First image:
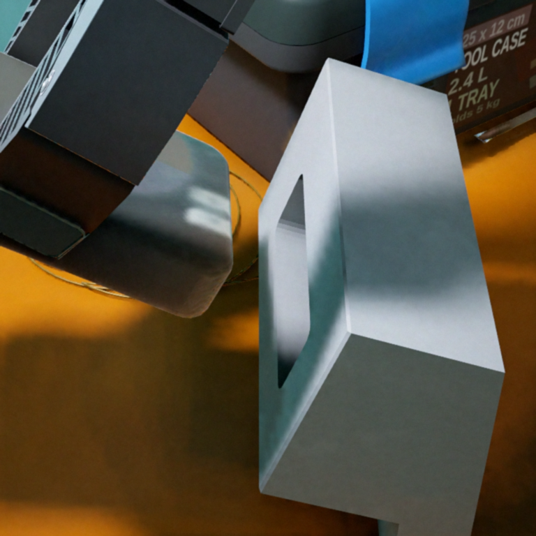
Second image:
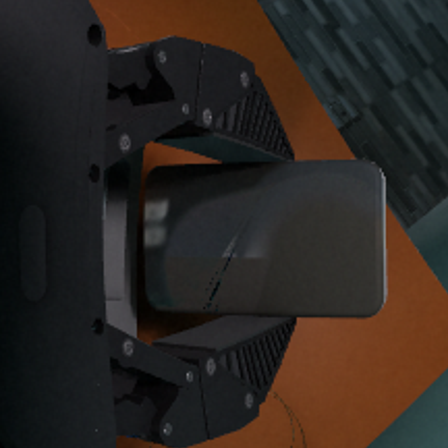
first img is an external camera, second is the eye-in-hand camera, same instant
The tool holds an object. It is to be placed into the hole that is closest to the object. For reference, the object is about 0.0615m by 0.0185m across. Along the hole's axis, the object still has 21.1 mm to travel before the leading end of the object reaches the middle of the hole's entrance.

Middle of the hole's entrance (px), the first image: (291,275)
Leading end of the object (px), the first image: (218,235)
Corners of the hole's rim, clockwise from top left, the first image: (302,168), (310,333), (278,394), (275,227)
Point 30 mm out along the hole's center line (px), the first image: (182,246)
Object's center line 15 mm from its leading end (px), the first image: (167,213)
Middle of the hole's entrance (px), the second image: (115,227)
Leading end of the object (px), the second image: (152,238)
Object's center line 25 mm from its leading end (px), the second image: (200,238)
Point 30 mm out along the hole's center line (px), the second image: (172,227)
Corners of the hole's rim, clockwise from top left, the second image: (111,149), (130,163), (124,300), (102,300)
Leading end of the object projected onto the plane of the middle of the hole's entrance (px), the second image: (112,237)
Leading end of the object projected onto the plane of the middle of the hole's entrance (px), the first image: (294,255)
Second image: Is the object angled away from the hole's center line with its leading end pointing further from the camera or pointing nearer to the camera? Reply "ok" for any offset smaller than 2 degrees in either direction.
Further
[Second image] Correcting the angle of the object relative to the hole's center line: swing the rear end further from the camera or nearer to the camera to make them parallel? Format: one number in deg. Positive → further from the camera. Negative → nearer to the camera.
9
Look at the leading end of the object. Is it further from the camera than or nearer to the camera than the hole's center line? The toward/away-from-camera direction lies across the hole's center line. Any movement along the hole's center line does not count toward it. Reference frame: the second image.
Nearer
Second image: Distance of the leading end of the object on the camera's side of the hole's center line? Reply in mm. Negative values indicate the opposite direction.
3
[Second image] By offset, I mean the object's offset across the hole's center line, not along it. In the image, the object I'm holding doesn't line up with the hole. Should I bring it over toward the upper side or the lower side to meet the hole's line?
upper
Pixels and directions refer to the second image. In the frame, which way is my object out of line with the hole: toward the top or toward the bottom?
bottom
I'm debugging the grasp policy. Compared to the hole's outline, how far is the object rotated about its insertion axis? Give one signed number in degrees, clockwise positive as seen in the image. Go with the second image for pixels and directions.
-7°
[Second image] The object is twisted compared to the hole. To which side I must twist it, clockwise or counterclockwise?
Clockwise
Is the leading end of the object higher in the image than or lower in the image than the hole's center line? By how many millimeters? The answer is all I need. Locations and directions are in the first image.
5 mm higher
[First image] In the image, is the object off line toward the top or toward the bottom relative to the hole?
Toward the top
